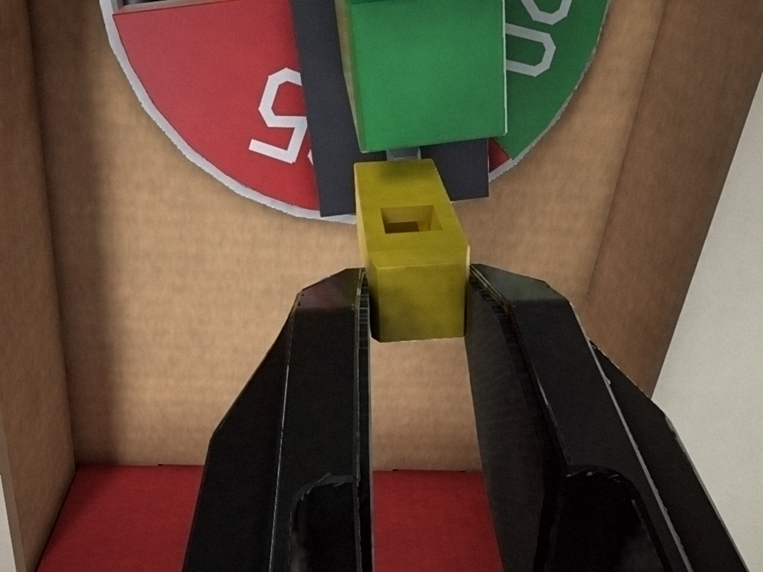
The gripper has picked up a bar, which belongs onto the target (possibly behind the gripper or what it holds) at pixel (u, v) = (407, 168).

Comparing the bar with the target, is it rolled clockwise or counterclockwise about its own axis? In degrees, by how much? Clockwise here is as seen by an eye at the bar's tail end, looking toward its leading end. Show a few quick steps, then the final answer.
Across its leading end, its midline runs from (355,199) to (432,194)
Matched to the target, that would run from (355,201) to (432,192)
So it's rolled about 3° clockwise
Answer: 3° clockwise
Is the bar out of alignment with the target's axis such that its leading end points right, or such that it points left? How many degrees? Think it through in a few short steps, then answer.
Leading end at (394,196)
30 mm back along its center line: (414,274)
If it were straight, that would be at (415,271)
The difference has a component of 2.4 px left
At about 6.81 px/mm, that's 2.4 / 6.81 = 0.4 mm
Its tail end leans asin(0.4 / 30) = 1° that way, so its leading end points right
Answer: 1° right
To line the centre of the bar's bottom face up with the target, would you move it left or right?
right
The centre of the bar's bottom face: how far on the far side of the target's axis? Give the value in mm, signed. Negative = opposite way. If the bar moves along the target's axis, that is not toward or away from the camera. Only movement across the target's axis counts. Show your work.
Leading end at (394,196), target at (407,168)
Gap along the axis ≈ 23.0 mm
Pushed straight on, it lands at (382,156)
Its miss has a component of 18.9 px to the near side
Scale that way ≈ 4.53 px/mm
Offset = 18.9 / 4.53 = 4.2 mm
Answer: -4.2
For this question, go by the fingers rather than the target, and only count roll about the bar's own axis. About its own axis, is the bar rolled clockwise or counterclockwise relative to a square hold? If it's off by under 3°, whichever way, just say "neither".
neither
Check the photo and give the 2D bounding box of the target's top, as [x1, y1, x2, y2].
[392, 153, 421, 182]
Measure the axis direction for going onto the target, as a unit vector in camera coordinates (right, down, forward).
[-0.09, -0.47, 0.88]
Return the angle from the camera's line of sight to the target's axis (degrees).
21
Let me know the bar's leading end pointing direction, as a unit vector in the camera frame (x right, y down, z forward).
[-0.08, -0.48, 0.87]
